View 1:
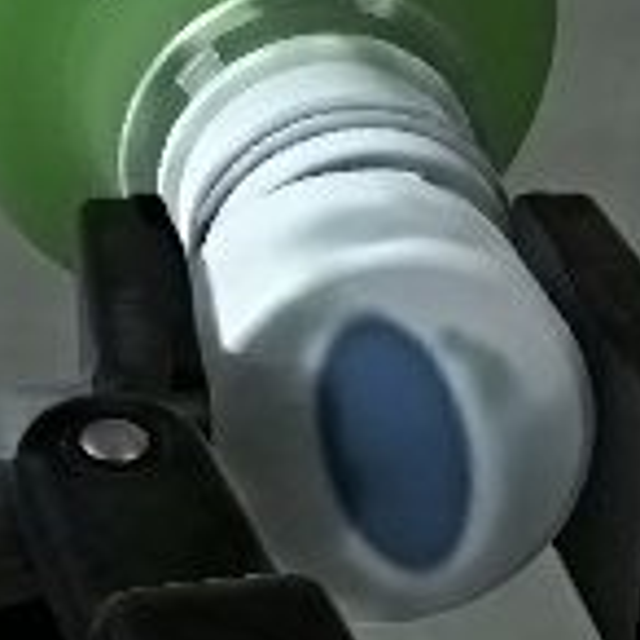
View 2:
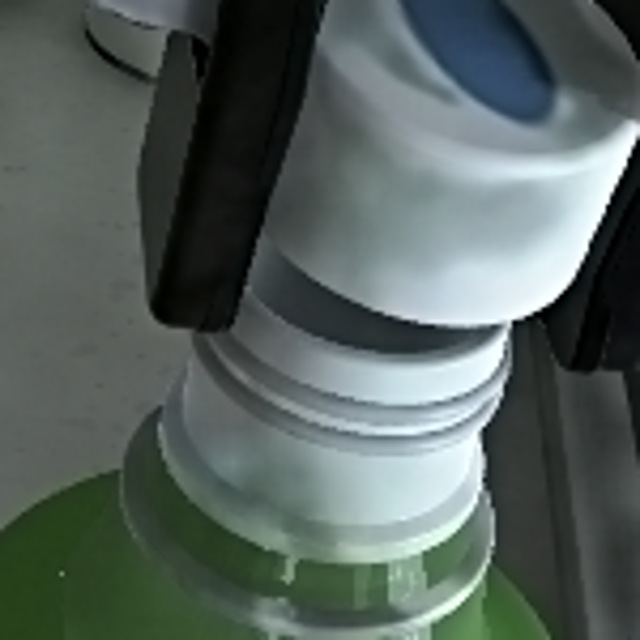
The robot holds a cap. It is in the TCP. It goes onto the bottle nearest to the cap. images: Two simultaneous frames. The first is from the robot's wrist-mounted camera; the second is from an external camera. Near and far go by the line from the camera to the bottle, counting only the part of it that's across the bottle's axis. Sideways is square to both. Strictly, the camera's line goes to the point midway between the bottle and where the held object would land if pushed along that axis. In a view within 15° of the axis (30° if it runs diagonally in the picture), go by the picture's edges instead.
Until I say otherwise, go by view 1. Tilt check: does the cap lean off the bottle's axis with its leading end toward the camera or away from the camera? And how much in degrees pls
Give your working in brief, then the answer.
Leading end at [350, 353]
10 mm back along its center line: [375, 406]
If it were straight, that would be at [381, 425]
The difference has a component of 19.2 px toward the camera
At about 11.04 px/mm, that's 19.2 / 11.04 = 1.7 mm
Its back end leans asin(1.7 / 10) = 10° that way, so its leading end points away from the camera
Final answer: 10° away
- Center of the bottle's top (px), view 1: [366, 293]
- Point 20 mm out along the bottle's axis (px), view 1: [431, 433]
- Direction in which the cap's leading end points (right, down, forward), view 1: [-0.07, -0.30, 0.95]
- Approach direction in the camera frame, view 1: [-0.12, -0.45, 0.88]
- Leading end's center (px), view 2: [411, 194]
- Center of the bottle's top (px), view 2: [366, 268]
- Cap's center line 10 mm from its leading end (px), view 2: [447, 103]
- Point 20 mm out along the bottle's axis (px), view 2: [415, 61]
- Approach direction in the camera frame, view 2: [-0.21, 0.85, 0.48]
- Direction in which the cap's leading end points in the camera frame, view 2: [-0.28, 0.75, 0.60]
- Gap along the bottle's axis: 6.7 mm
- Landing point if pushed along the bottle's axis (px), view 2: [395, 260]
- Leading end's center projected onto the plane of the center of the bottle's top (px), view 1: [331, 309]

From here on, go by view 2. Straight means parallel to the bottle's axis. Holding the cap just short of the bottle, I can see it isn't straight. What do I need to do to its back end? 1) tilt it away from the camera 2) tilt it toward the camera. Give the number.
1

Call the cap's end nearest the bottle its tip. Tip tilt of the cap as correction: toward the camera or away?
As correction, the tip should be tilted 8° toward the camera.
